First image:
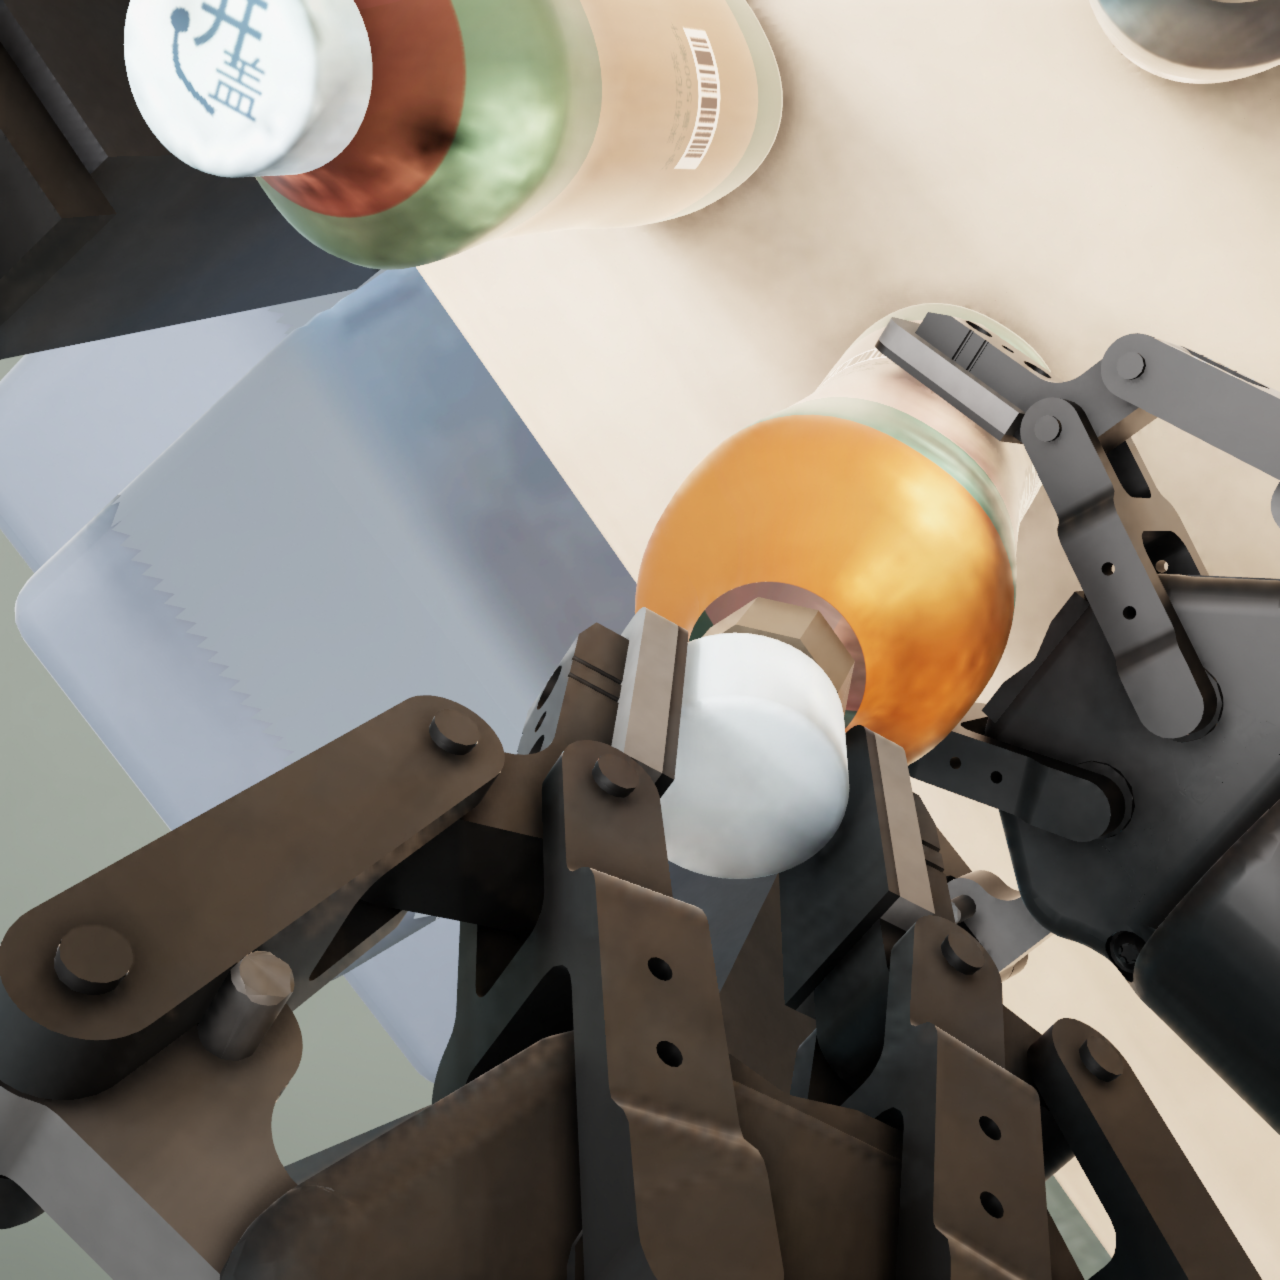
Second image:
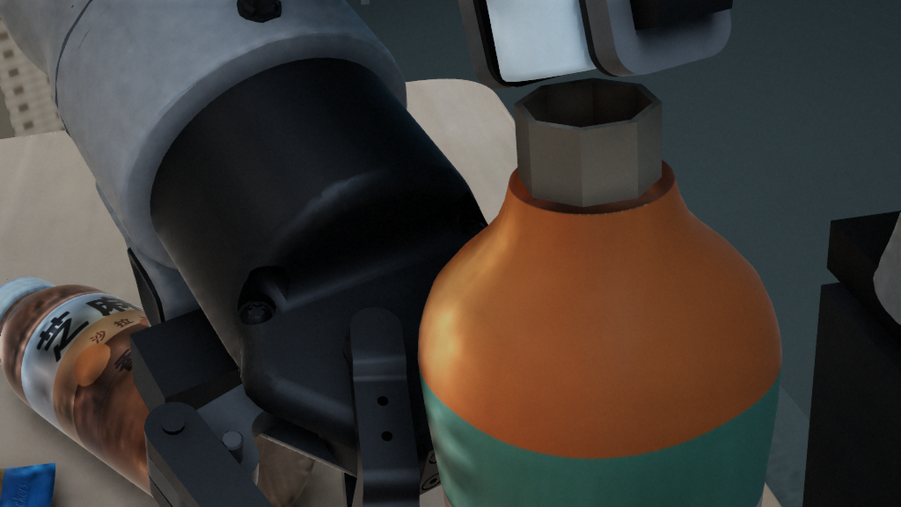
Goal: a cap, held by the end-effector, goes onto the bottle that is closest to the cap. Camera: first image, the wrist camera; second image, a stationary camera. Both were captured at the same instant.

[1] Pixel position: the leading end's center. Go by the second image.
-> (591, 64)
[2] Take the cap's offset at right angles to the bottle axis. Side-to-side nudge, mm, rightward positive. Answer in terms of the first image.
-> 1.0 mm
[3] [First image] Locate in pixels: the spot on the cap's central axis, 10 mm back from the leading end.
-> (735, 762)
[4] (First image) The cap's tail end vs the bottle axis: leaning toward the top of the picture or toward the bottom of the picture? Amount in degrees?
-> 11° down
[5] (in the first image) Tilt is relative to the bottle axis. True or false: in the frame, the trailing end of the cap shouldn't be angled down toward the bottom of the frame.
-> True
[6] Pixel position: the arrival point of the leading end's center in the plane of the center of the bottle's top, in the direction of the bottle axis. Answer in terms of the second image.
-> (592, 103)
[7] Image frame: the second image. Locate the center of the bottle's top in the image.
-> (587, 102)
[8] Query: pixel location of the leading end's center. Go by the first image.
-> (737, 720)
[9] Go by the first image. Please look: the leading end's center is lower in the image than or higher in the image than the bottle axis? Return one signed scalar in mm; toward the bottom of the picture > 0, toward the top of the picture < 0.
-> -0.1
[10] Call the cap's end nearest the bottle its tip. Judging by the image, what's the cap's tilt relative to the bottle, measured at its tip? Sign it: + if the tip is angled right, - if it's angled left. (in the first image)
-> -14°
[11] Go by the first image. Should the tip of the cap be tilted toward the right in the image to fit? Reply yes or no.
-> yes
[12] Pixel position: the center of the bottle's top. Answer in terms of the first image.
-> (755, 704)
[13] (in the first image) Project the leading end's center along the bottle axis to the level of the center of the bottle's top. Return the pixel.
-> (749, 702)
